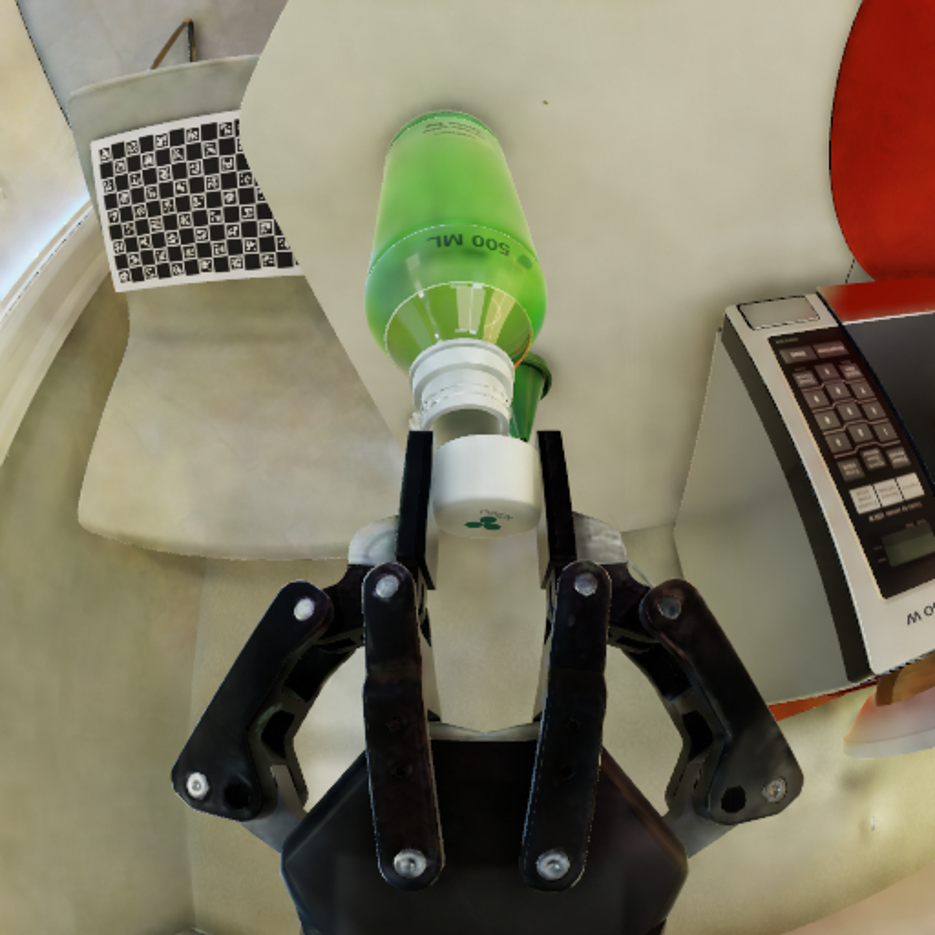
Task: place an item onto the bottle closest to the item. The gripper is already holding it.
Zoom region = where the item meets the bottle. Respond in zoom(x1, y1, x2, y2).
zoom(350, 320, 580, 550)
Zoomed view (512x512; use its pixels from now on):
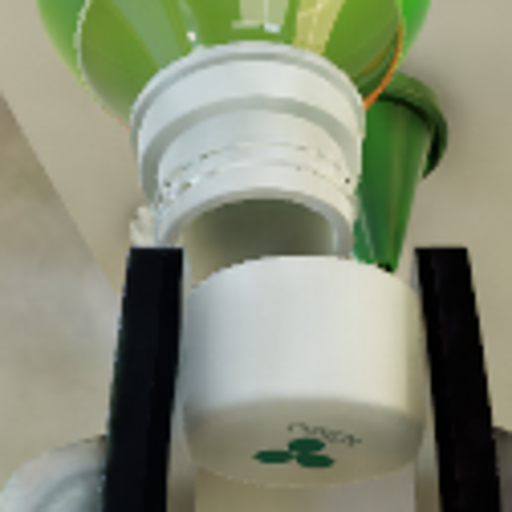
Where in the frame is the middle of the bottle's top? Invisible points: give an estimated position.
(257, 250)
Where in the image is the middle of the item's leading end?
(303, 315)
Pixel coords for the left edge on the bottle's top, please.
(159, 260)
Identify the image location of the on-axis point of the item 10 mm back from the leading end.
(303, 390)
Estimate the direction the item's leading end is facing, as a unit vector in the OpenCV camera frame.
[0.02, -0.88, 0.47]
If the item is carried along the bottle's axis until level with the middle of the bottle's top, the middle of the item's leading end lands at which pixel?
(296, 248)
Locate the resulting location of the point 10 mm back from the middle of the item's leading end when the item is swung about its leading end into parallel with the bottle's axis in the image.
(310, 387)
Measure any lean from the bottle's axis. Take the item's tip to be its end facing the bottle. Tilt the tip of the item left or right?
Left
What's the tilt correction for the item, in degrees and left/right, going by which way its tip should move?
5° left
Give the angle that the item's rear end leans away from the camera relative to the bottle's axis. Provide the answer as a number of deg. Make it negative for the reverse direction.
+4
